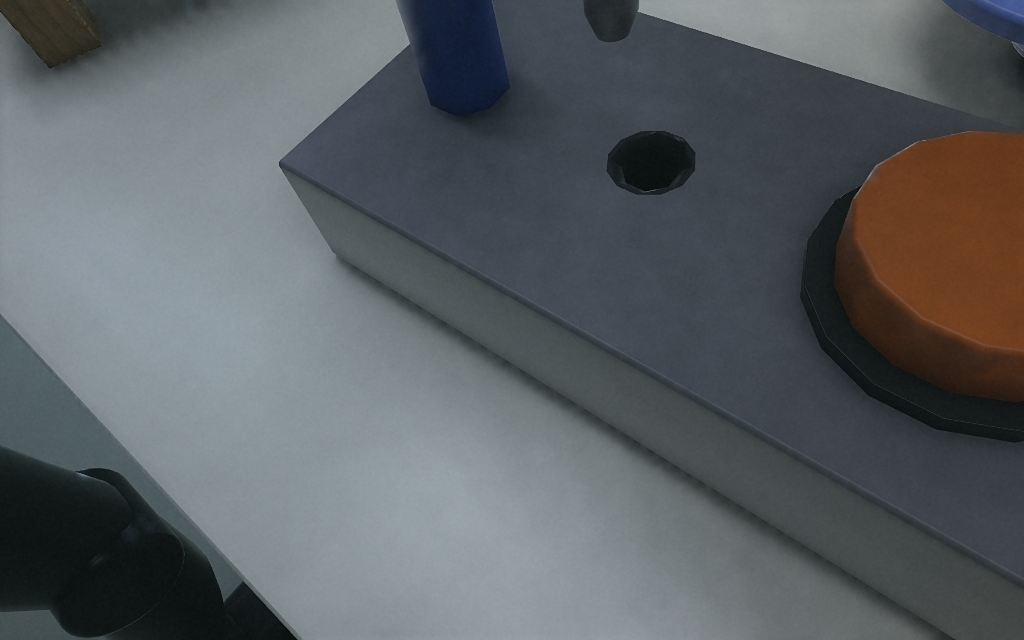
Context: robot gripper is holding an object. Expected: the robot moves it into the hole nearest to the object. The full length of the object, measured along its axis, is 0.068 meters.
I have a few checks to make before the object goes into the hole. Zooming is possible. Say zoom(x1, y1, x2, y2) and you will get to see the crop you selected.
zoom(490, 0, 790, 300)
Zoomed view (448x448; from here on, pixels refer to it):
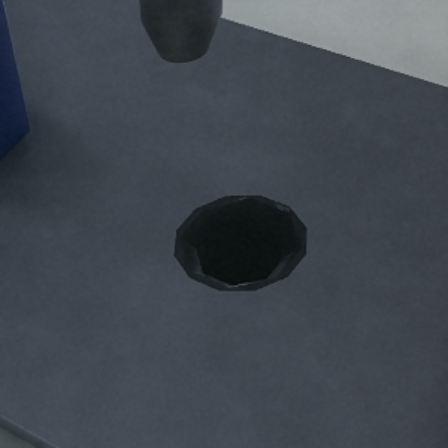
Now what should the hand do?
Tilt the object's rear end 7.3 degrees towards the camera, pivoting on its leading end. Move the object 0.0054 m right and 0.0042 m towards the camera. Then push it straight in.
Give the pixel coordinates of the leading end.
(183, 52)
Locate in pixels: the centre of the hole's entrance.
(240, 241)
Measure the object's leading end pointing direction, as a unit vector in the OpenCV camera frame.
[0.16, 0.63, 0.76]
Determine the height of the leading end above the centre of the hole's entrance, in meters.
0.0231 m
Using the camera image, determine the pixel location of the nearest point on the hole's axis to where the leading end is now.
(239, 73)
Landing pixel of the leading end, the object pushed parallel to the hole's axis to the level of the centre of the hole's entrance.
(193, 219)
